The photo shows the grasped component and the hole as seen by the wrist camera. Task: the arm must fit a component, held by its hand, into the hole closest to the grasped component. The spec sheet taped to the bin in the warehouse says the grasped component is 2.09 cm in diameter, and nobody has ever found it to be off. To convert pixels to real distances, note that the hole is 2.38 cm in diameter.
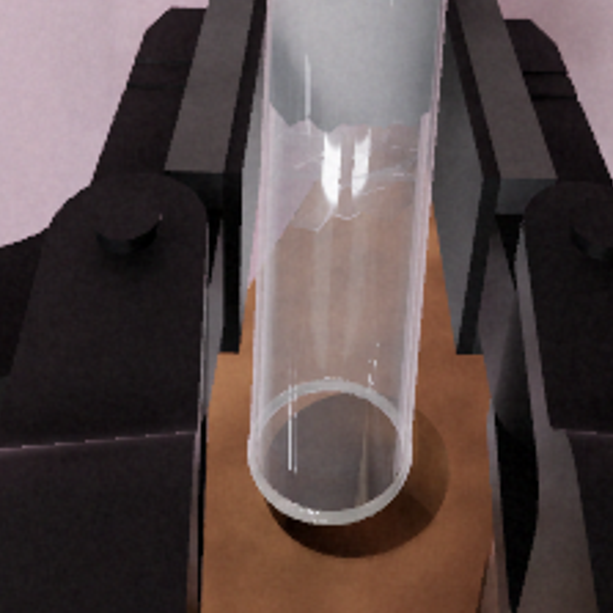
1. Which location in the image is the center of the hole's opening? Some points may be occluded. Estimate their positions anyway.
(356, 466)
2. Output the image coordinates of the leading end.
(330, 451)
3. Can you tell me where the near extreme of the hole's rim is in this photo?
(360, 557)
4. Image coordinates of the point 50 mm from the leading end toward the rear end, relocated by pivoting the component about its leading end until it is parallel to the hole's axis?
(317, 91)
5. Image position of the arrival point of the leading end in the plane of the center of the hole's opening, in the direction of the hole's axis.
(330, 464)
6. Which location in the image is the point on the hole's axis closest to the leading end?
(355, 453)
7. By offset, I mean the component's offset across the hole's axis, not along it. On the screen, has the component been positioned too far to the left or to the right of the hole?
It has been positioned too far to the left.
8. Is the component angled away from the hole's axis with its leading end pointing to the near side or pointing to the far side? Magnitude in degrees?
0°
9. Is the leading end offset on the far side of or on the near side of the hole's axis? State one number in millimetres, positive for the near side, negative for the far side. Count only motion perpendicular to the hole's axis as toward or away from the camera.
-1
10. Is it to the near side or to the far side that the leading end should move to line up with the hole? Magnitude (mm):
Near side, 1 mm
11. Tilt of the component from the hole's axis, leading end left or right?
Left
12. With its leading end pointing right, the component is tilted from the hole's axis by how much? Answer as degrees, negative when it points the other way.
-5
